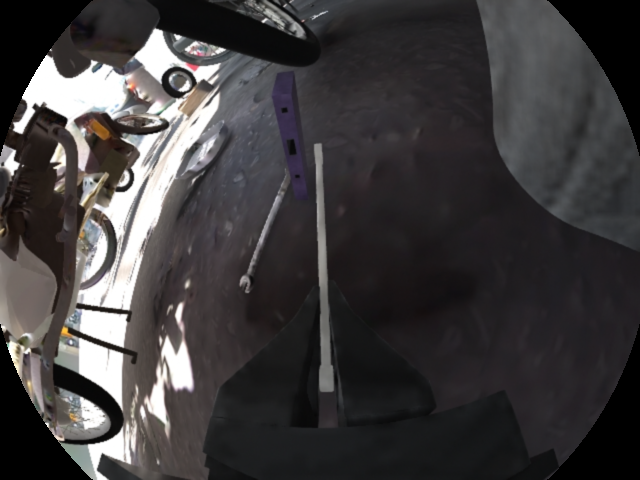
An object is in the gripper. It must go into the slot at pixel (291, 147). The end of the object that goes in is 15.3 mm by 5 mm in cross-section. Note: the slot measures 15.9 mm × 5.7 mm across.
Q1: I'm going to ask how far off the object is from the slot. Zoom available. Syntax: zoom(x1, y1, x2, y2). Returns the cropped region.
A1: zoom(260, 110, 370, 220)
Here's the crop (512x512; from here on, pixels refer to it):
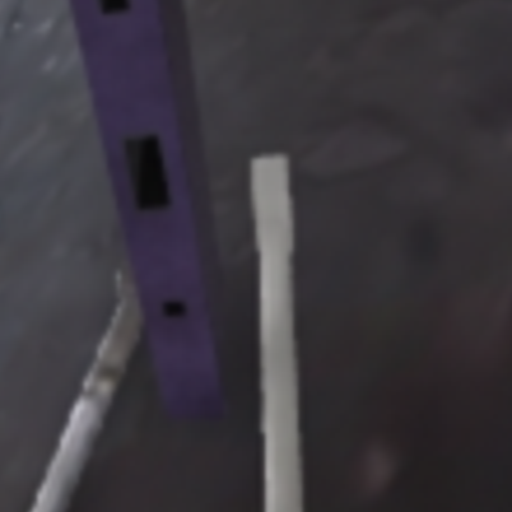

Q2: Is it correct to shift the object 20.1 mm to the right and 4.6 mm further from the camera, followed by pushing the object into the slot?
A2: Not yet. That move goes the wrong way. Swing the object's tail end 2.0 deg further from the camera, pivoting on its leading end. Shift the object 20.1 mm to the left and 4.6 mm further from the camera. Then guide it straight in.

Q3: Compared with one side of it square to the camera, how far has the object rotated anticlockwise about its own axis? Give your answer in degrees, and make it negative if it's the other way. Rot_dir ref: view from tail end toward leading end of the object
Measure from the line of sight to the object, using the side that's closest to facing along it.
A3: +3.3
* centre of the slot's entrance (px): [147, 173]
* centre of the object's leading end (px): [272, 175]
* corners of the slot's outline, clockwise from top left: [122, 139], [158, 135], [171, 206], [137, 209]
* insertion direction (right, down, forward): [-0.04, -0.90, 0.43]
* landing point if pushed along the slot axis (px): [270, 151]
